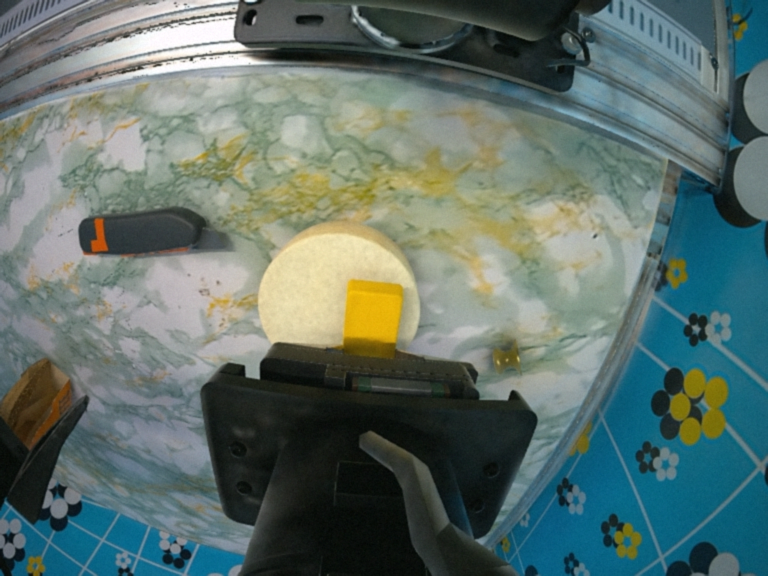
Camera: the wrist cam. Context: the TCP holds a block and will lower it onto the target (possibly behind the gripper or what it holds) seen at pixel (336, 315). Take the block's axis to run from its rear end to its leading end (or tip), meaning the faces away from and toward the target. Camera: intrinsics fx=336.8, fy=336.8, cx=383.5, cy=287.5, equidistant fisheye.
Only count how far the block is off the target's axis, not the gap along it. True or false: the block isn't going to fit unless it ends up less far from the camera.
True

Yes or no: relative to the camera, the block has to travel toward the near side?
Yes

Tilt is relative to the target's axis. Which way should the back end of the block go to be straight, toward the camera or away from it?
Away from the camera, by 3°.

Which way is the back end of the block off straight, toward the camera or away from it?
Toward the camera, by 3°.

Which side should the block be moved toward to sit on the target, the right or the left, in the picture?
left

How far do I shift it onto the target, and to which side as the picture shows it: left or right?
20.8 mm to the left

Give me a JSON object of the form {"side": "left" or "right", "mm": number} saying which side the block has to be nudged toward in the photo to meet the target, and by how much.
{"side": "left", "mm": 20.8}
